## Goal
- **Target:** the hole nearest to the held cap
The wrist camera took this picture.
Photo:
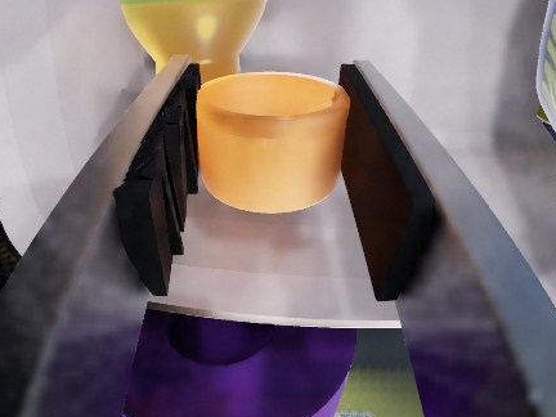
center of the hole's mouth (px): [219, 318]
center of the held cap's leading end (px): [270, 175]
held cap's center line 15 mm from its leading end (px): [271, 111]
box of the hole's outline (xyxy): [163, 279, 275, 365]
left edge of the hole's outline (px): [163, 319]
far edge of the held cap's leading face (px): [264, 145]
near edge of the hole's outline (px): [219, 365]
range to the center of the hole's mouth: 11.1 cm
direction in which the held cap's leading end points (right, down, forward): [-0.01, 0.89, 0.46]
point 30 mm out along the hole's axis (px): [209, 238]
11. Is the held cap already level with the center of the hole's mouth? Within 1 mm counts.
no
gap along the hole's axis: 45.2 mm
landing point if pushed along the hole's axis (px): [269, 311]
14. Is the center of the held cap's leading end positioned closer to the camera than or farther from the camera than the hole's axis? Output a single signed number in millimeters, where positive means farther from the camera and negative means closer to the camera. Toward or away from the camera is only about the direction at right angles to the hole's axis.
2.0
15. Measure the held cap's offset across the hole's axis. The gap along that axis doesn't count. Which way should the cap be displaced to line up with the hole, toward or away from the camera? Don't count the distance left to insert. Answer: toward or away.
toward
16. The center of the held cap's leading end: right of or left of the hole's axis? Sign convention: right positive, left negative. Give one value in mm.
14.5
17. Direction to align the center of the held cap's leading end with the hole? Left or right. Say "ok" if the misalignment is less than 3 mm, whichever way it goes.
left
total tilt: 0.9 degrees
